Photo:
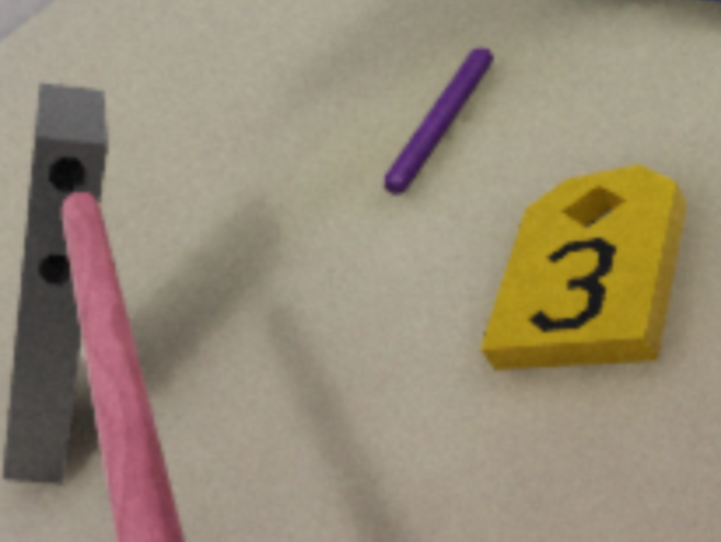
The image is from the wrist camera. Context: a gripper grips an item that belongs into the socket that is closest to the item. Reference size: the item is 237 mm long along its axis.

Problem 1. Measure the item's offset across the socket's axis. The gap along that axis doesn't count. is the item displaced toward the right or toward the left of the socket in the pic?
toward the right
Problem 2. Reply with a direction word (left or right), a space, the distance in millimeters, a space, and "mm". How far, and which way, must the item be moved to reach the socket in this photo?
left 2.7 mm
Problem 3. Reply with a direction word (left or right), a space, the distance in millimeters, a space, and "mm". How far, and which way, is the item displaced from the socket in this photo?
right 2.7 mm
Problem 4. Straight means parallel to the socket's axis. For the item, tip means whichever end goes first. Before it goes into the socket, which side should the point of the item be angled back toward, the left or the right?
It should be angled back toward the right.
